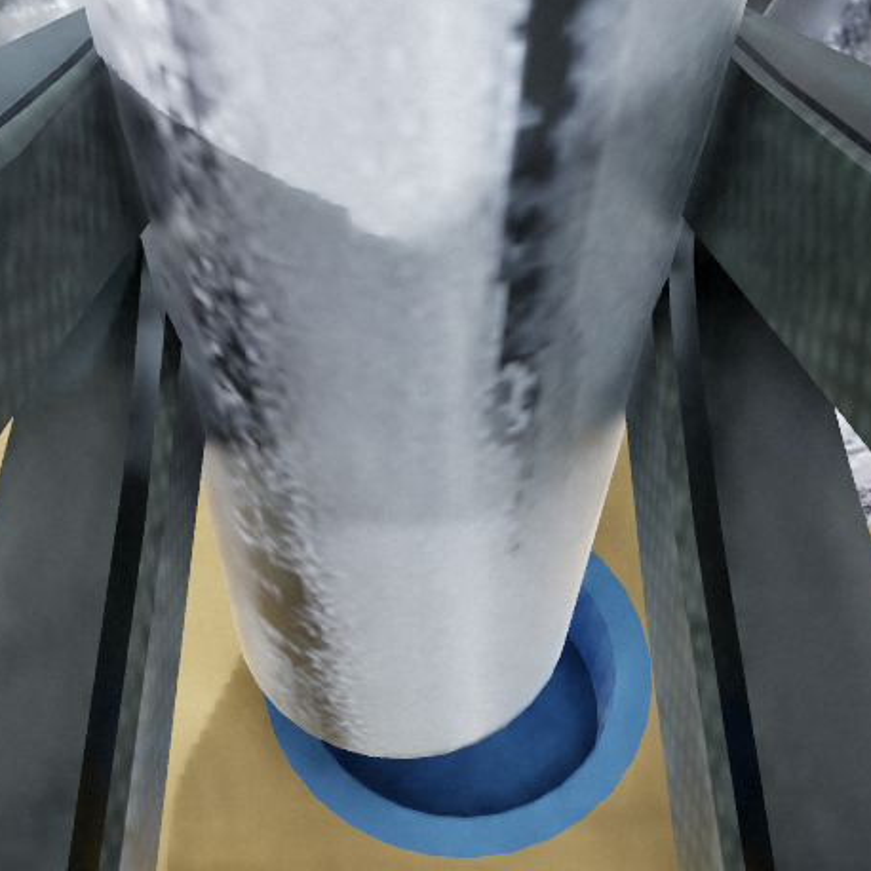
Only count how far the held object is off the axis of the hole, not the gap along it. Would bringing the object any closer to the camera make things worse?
Yes
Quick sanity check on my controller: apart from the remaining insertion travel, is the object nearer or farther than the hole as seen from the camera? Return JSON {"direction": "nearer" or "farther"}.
{"direction": "nearer"}
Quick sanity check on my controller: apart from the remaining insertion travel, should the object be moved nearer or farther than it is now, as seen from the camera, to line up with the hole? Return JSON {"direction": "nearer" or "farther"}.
{"direction": "farther"}
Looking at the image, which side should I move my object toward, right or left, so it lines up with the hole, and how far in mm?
Right, 6.0 mm
